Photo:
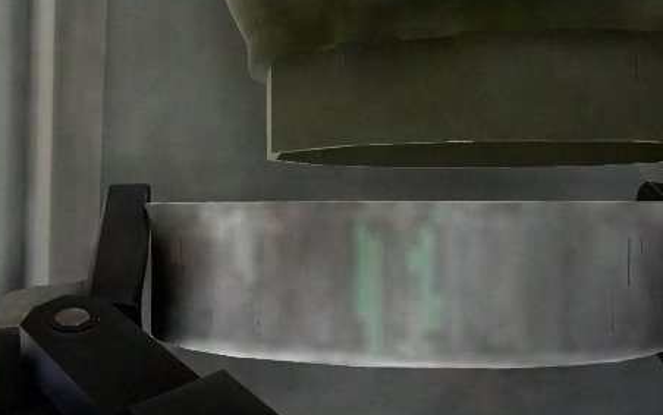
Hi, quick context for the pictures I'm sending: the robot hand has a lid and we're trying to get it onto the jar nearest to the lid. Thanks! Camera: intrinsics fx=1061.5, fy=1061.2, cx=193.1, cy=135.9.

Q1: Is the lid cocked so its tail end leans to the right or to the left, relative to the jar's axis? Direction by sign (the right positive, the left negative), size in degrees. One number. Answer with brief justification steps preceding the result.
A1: Leading end at [398, 201]
10 mm back along its center line: [399, 270]
If it were straight, that would be at [398, 270]
The difference has a component of 0.2 px to the right
At about 6.96 px/mm, that's 0.2 / 6.96 = 0.0 mm
Its tail end leans asin(0.0 / 10) = 0° that way
So: 0
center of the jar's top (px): [491, 159]
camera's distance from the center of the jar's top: 16.5 cm
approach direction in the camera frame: [0.00, -1.00, 0.07]
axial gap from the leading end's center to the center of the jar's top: 6.4 mm
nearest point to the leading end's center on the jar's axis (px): [492, 202]
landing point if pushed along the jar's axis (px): [397, 158]
